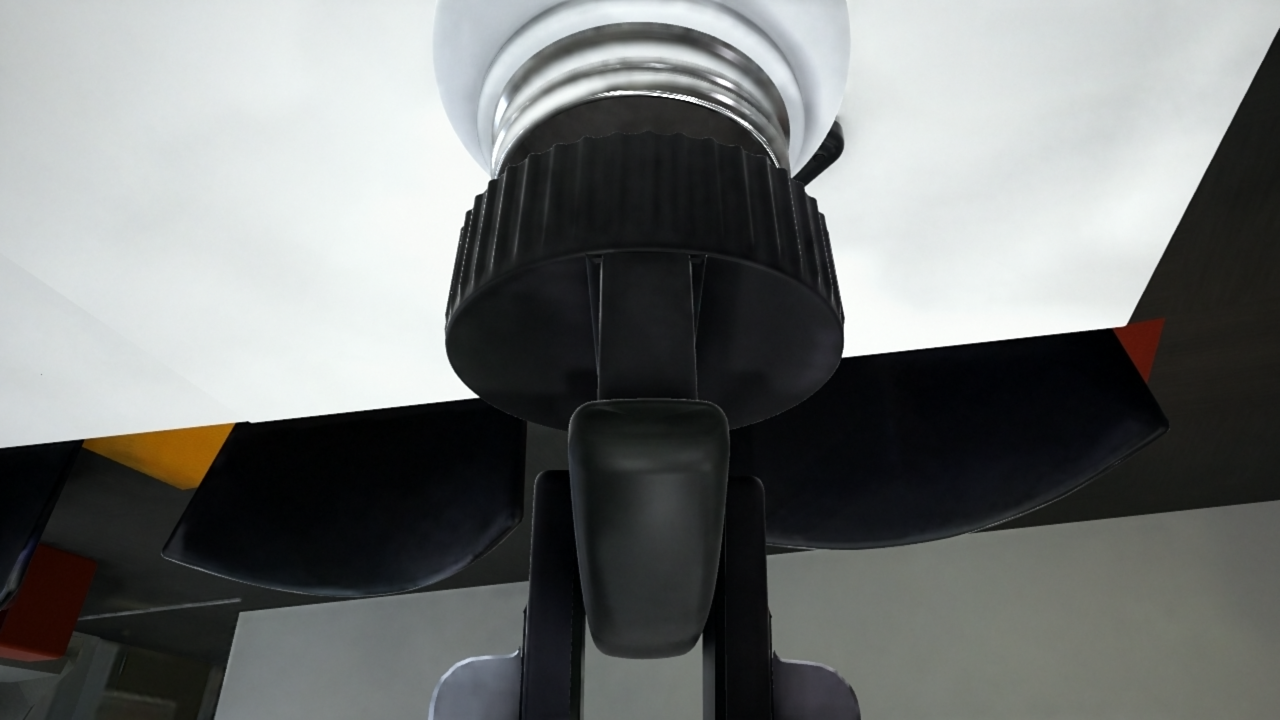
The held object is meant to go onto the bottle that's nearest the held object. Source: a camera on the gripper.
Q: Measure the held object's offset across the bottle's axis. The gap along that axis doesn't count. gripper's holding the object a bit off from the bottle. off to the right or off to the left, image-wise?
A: to the right

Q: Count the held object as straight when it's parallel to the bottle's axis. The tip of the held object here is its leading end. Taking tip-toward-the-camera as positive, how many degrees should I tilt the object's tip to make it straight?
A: -3 degrees

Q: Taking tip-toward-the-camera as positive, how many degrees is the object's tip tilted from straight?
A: 3 degrees
